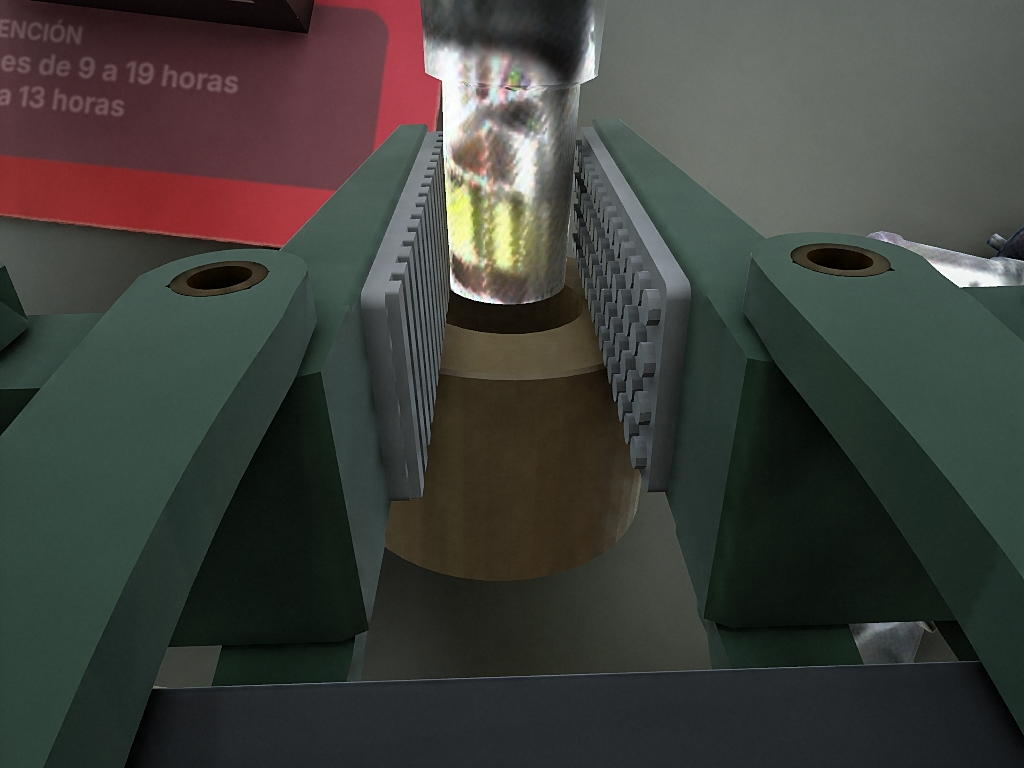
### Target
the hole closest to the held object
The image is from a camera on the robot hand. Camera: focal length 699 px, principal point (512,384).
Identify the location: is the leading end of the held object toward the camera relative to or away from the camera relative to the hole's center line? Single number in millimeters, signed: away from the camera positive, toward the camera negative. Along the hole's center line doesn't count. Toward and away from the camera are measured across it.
6.3
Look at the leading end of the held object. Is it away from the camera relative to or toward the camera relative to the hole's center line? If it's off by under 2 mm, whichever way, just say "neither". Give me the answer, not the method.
away
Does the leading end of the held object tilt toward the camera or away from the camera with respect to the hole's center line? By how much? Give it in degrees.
1 deg away
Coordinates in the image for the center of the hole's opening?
(502,299)
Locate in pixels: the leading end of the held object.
(505,280)
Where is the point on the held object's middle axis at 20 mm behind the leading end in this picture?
(508,160)
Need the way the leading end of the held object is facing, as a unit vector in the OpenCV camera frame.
[-0.03, 0.87, 0.50]
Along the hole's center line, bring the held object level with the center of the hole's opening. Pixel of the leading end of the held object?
(505,285)
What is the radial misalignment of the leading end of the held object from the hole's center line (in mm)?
6.3
